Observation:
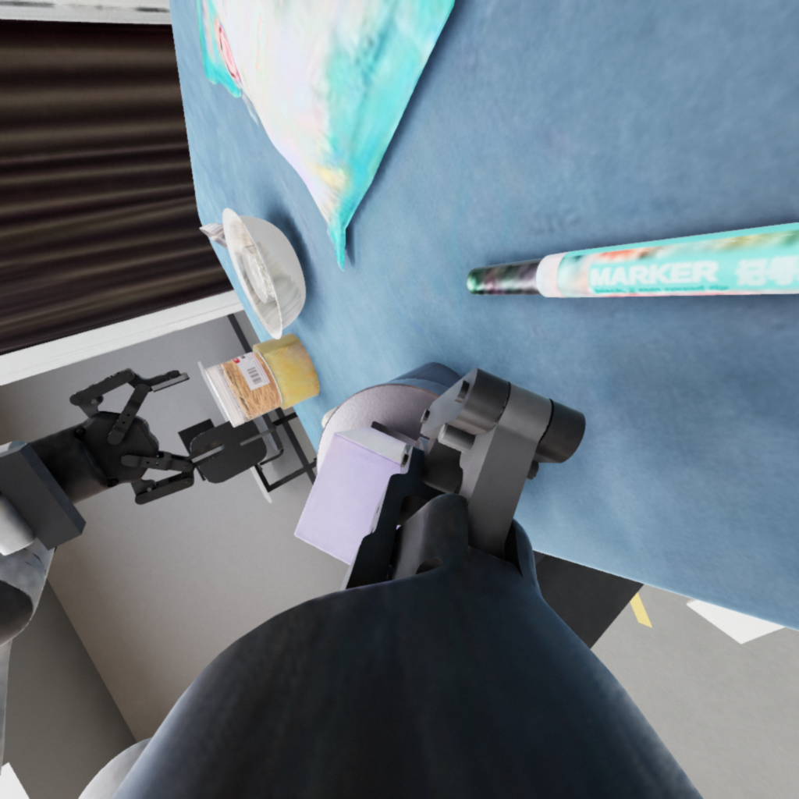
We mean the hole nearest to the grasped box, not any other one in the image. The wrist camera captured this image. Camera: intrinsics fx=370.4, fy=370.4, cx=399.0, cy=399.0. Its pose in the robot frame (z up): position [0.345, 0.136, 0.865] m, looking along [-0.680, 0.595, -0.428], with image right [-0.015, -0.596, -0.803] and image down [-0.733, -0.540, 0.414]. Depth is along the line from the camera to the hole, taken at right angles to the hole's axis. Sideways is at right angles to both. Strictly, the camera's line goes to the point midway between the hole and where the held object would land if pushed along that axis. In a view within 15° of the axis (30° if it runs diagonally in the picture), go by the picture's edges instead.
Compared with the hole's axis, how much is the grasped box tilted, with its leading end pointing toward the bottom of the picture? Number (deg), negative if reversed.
1
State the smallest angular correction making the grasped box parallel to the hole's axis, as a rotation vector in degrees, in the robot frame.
[-5, -11, -3]
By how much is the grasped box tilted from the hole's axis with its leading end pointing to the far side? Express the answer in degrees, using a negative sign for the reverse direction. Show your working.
Leading end at (390, 485)
50 mm back along its center line: (361, 508)
If it were straight, that would be at (346, 525)
The difference has a component of 20.5 px to the near side
At about 1.86 px/mm, that's 20.5 / 1.86 = 11.0 mm
Its rear end leans asin(11.0 / 50) = 13° that way, so its leading end points to the far side
=> 13
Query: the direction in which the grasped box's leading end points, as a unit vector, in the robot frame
[-0.68, 0.43, -0.59]
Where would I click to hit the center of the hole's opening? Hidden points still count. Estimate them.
(397, 478)
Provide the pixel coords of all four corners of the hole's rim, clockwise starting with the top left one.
(373, 420), (454, 459), (421, 537), (347, 495)
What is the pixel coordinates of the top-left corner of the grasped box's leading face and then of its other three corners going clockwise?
(368, 425), (449, 462), (413, 546), (335, 506)
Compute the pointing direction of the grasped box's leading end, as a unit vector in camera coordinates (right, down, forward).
[0.23, 0.02, 0.97]
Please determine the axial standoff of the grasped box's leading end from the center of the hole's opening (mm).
9.3 mm
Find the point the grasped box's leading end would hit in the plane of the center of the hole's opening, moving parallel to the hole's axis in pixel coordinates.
(396, 479)
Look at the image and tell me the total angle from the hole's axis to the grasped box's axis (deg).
13°
